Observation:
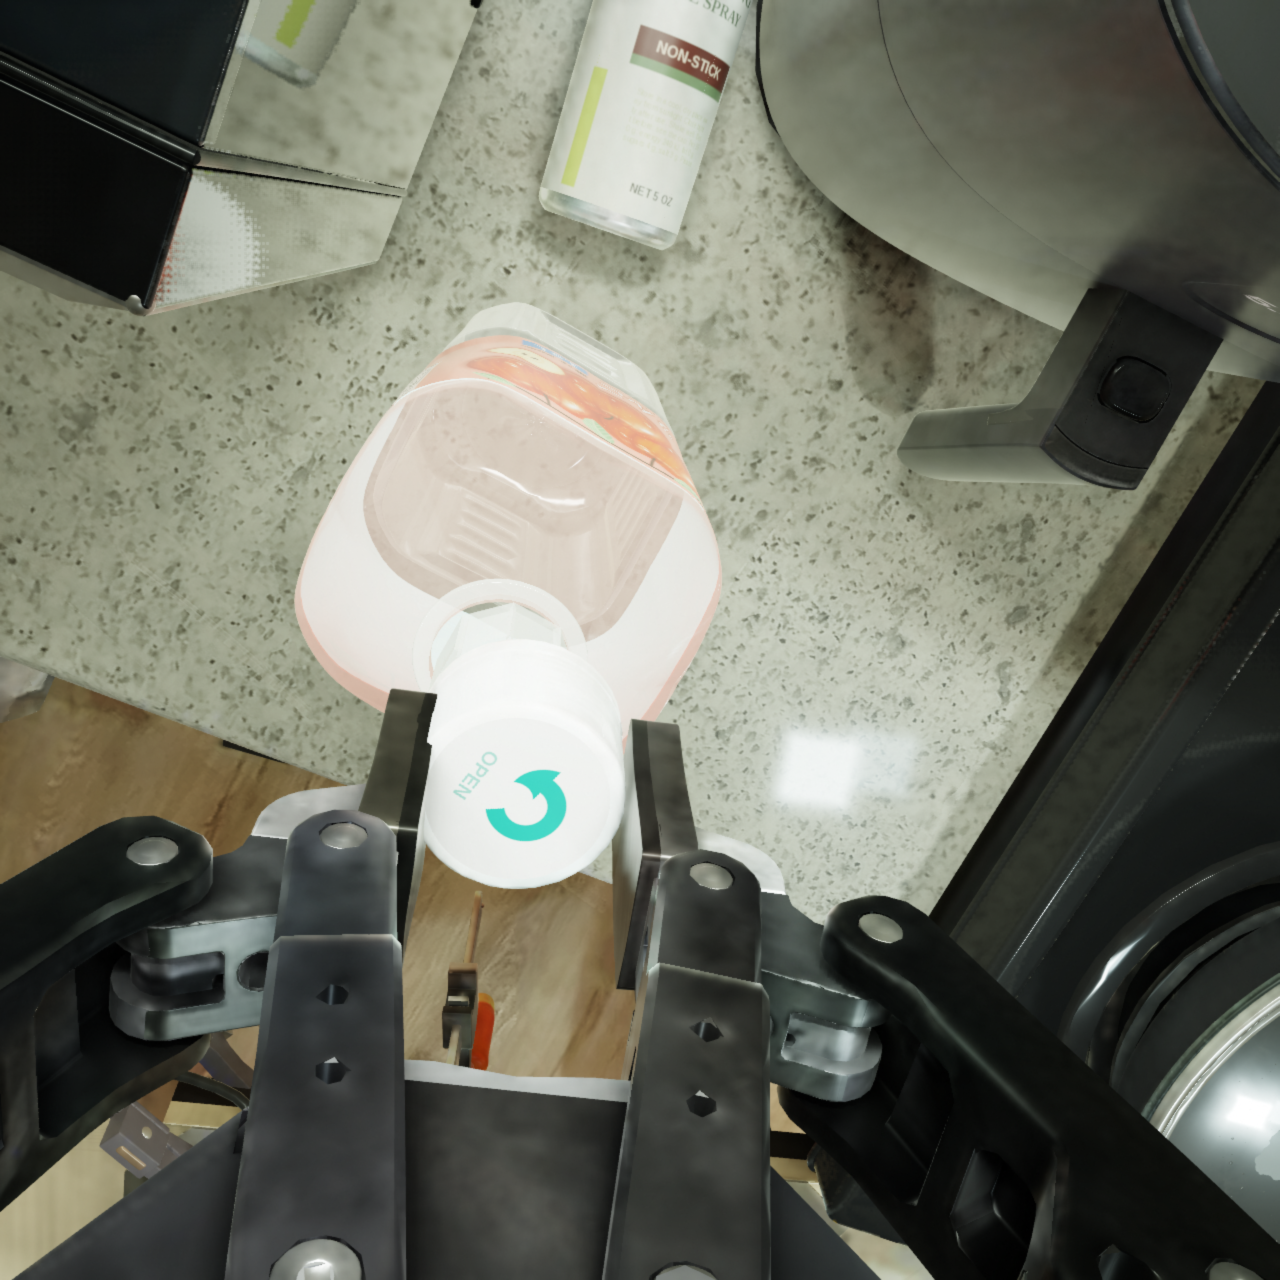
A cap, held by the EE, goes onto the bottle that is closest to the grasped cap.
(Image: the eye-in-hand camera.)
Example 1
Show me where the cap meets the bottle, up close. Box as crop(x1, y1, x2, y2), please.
crop(390, 560, 690, 860)
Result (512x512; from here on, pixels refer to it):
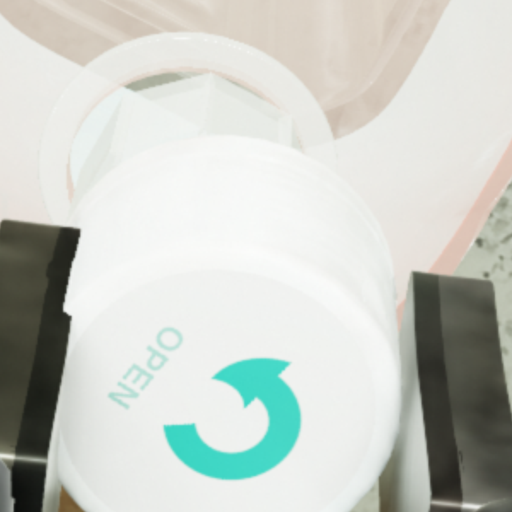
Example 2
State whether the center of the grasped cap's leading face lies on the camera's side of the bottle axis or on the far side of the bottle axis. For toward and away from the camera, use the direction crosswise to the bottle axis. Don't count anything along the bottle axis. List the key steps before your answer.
Leading end at (225, 287), bottle at (191, 247)
Gap along the axis ≈ 17.3 mm
Pushed straight on, it lands at (231, 215)
Its miss has a component of 35.9 px towards the camera
Scale that way ≈ 9.24 px/mm
Offset = 35.9 / 9.24 = 3.9 mm
Answer: Camera's side
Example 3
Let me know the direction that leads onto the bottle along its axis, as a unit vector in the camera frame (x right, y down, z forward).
[-0.06, -0.34, 0.94]
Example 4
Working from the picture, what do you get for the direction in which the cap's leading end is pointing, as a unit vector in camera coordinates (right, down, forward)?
[-0.06, -0.36, 0.93]
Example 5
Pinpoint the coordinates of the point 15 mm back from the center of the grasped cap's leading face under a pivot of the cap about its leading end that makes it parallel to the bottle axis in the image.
(219, 361)
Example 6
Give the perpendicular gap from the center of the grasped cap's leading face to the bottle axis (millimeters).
5.3
